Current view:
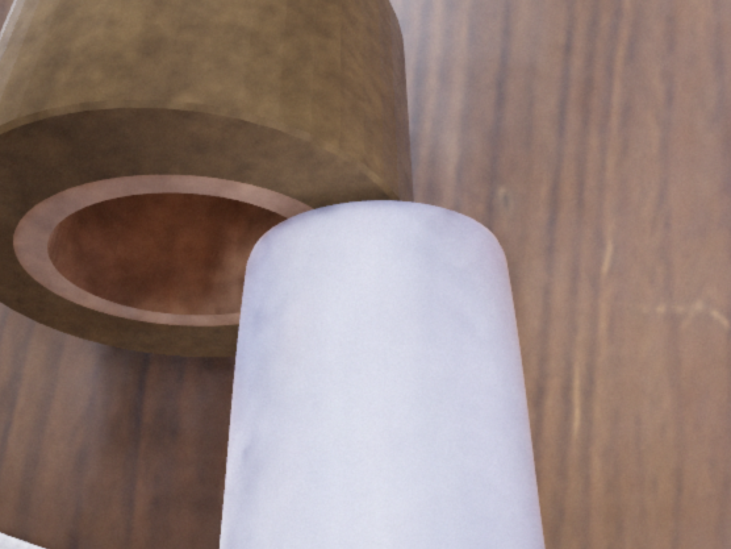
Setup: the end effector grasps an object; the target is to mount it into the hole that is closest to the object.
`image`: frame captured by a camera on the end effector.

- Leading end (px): (377, 261)
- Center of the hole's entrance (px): (189, 261)
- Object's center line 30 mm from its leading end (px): (382, 488)
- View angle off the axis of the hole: 59.0°
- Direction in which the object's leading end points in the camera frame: [-0.05, -0.78, 0.62]
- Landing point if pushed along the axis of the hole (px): (377, 258)
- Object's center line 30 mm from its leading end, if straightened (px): (383, 488)

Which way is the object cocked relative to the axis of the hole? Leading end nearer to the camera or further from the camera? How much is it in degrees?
Further, 0.4°

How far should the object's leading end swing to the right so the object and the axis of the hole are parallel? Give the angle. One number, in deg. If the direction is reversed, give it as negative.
-0.3
